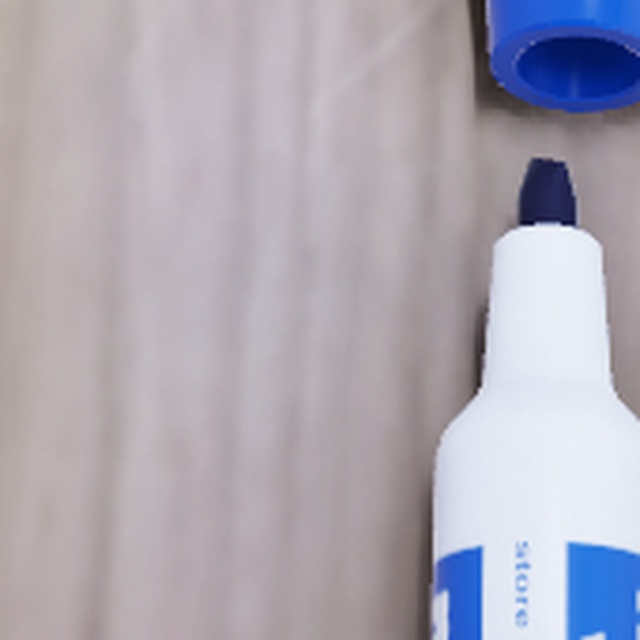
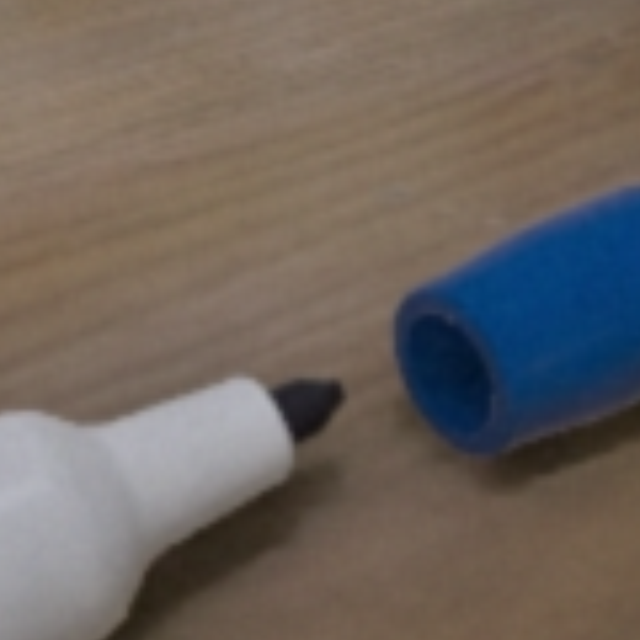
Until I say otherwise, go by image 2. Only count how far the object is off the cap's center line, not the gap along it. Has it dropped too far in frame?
No
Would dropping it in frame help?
Yes
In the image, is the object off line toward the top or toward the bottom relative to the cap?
Toward the top
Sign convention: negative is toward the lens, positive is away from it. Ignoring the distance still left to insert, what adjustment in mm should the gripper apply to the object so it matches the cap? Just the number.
-2
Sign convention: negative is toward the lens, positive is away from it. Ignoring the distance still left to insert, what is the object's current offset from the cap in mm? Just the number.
2
